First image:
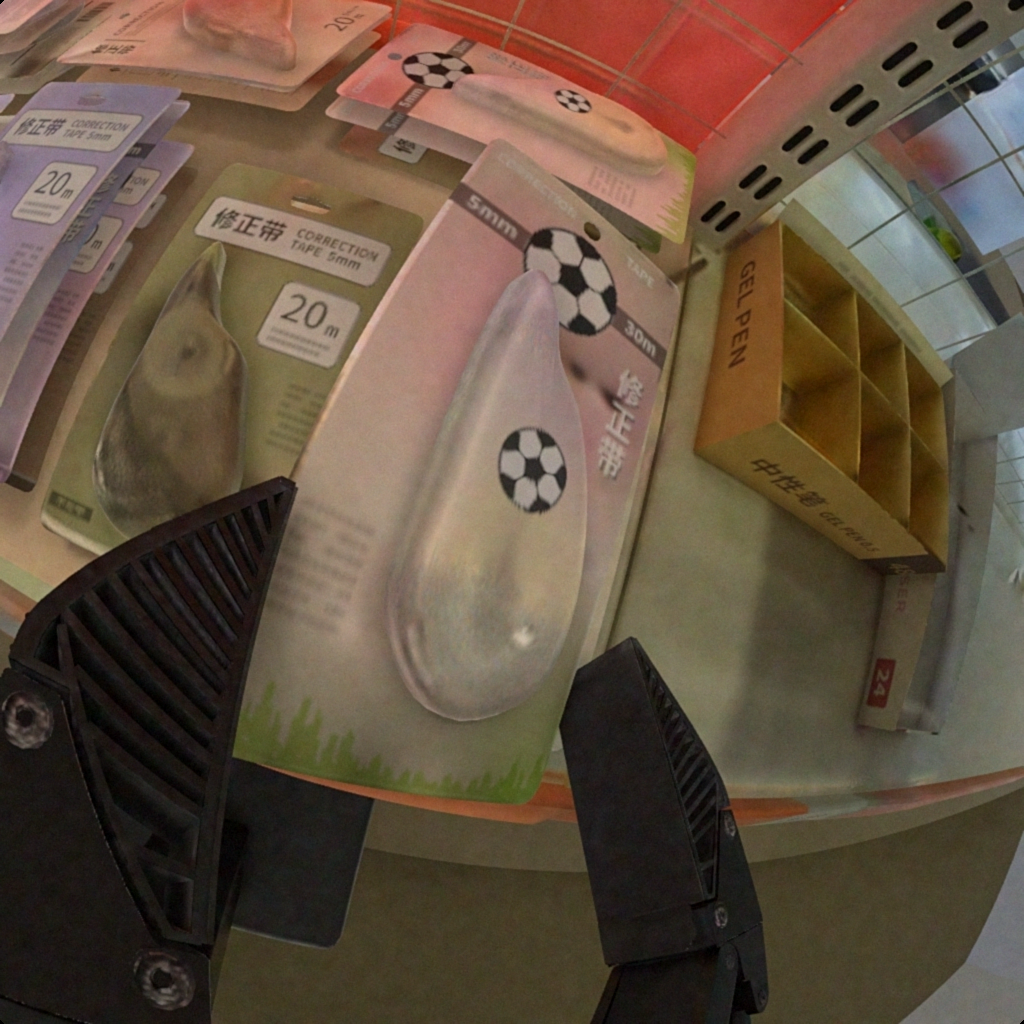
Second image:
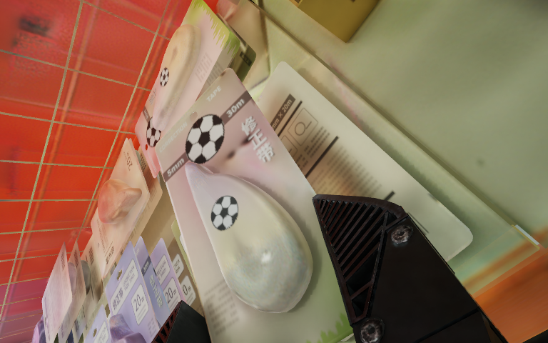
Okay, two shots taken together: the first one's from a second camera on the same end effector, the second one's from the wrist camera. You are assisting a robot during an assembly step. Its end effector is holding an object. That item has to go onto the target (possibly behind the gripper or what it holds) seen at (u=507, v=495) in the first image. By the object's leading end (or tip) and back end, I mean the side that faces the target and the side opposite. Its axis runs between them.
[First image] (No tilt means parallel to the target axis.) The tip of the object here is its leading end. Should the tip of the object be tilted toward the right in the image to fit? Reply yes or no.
yes

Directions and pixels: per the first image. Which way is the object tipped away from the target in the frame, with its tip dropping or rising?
rising

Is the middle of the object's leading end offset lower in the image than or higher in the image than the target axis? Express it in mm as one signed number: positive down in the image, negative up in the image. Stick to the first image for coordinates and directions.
-6

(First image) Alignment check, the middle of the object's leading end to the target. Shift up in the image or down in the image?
Down
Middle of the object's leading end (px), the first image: [511, 434]
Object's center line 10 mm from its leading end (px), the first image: [538, 426]
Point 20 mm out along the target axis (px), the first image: [528, 485]
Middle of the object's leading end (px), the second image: [234, 201]
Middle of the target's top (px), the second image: [308, 184]
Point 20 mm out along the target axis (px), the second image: [287, 183]
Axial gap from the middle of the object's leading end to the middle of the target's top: 50 mm
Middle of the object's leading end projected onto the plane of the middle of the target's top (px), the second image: [292, 200]
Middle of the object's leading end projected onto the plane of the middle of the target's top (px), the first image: [462, 474]

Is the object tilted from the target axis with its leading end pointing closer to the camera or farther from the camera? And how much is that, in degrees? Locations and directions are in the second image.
Farther, 11 deg

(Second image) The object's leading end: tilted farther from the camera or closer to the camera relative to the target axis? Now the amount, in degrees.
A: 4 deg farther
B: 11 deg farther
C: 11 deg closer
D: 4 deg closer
B
